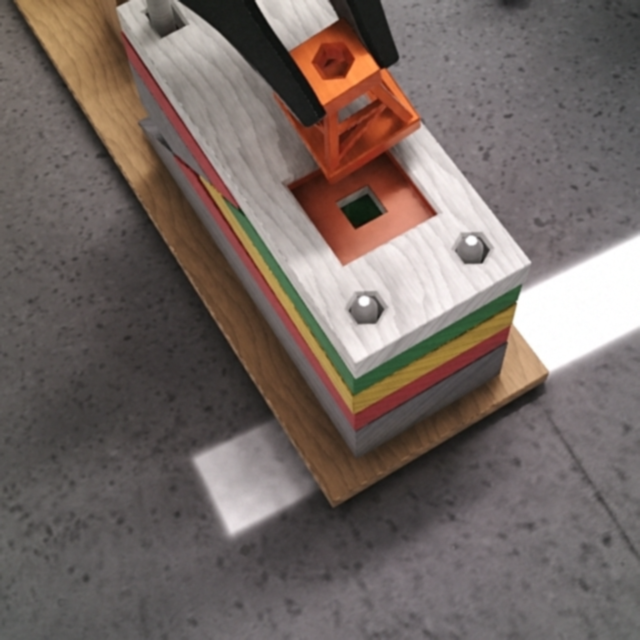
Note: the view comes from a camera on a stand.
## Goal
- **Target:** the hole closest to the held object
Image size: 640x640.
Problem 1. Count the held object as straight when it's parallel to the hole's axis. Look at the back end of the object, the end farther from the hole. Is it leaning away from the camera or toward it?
Toward it
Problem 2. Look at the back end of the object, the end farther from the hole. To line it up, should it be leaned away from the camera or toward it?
Away
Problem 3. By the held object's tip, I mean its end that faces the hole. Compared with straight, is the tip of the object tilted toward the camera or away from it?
The tip is tilted 17° away from the camera.
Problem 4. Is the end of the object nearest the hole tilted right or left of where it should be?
right
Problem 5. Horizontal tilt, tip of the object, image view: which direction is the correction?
Left
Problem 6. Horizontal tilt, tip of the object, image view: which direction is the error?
Right
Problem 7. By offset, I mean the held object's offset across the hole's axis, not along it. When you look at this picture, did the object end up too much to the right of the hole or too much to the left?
left
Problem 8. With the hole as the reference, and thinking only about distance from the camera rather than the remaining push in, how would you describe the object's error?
Further from the camera than the target
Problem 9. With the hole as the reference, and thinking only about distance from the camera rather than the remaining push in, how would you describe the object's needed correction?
Closer to the camera
